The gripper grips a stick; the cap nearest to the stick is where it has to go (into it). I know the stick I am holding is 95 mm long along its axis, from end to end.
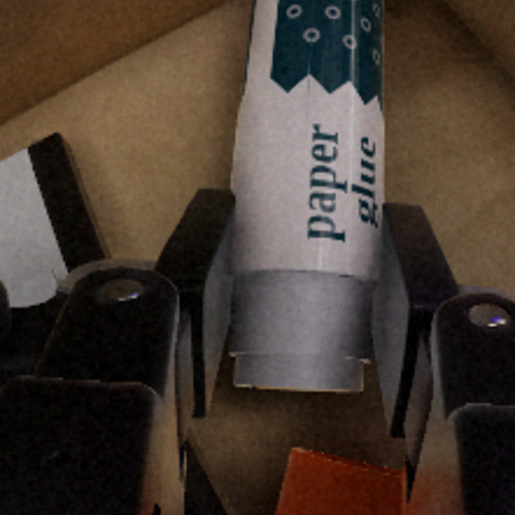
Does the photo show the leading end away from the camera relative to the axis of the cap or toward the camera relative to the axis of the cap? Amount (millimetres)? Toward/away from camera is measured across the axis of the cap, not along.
Can't tell exactly from this view: probably between 15.0 mm toward and 5.0 mm away. A closer look or another angle would help.

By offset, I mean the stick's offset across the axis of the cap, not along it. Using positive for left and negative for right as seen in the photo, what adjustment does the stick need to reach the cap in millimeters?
-15.1 mm

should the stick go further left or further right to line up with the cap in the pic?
further right

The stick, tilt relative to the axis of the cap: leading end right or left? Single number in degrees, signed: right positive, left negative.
13

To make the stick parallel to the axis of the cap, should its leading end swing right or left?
left

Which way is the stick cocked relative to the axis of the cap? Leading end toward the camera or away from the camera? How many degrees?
3° away

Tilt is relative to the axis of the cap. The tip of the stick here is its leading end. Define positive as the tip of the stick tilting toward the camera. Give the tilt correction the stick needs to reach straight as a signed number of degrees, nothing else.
3
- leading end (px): [298, 389]
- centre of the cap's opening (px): [375, 467]
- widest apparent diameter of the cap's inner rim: 149 px
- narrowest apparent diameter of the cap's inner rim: 7 px
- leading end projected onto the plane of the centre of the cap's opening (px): [282, 445]
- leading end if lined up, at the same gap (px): [388, 412]
